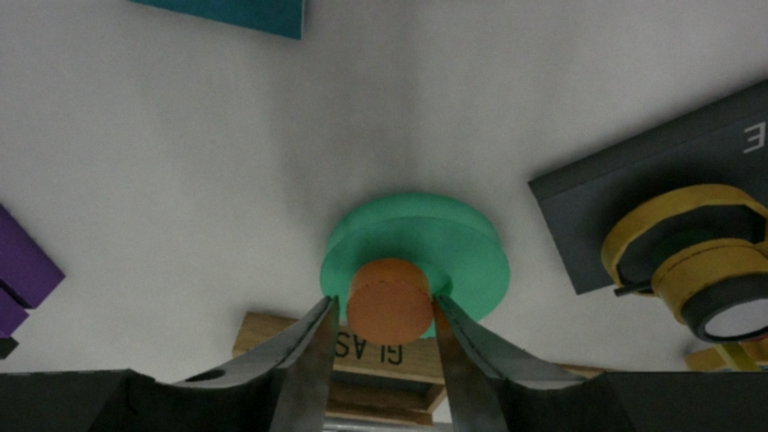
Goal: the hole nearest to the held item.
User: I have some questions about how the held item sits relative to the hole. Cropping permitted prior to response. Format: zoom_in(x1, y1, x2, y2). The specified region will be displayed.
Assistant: zoom_in(260, 200, 460, 400)
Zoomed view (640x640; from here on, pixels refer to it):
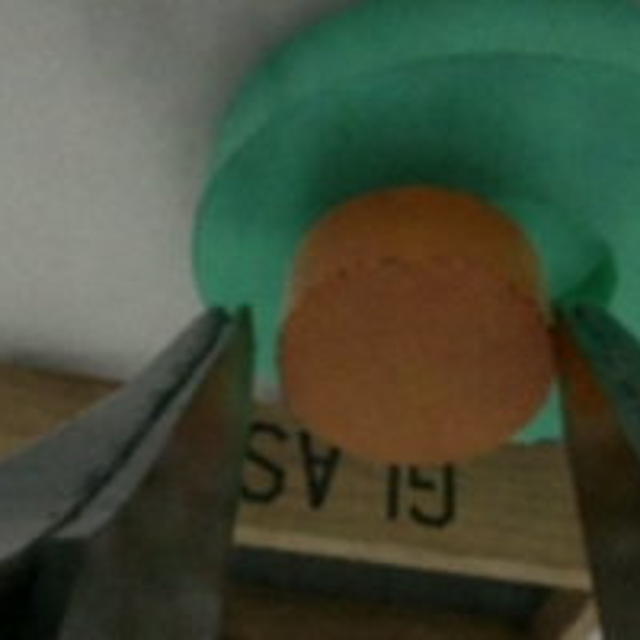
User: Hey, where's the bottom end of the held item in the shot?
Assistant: [415, 290]
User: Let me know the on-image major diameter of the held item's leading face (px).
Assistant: 257 px
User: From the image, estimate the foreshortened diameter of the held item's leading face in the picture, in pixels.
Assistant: 199 px
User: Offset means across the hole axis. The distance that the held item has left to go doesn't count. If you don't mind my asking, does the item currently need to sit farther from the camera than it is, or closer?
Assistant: farther
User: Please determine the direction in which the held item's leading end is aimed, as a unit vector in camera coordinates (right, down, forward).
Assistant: [0.01, -0.48, 0.88]
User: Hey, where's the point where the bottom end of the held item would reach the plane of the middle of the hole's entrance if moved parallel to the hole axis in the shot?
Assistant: [416, 244]
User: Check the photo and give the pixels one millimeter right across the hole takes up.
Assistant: 6.7
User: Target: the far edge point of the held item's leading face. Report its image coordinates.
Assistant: [420, 384]
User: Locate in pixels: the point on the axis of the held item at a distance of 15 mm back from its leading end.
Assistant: [415, 369]
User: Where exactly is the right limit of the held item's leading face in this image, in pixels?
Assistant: [544, 287]
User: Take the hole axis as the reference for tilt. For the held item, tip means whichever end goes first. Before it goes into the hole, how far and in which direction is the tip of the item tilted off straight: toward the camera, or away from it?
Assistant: 11° away from the camera
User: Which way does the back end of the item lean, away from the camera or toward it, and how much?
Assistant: Toward the camera, 11 degrees.
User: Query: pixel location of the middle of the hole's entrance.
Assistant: [491, 283]
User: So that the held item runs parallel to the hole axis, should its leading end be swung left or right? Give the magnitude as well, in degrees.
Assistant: Right, 1°
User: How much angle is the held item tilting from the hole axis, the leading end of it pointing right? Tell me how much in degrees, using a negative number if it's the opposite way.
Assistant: -1
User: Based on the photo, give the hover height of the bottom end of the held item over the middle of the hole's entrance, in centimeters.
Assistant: 0.8 cm
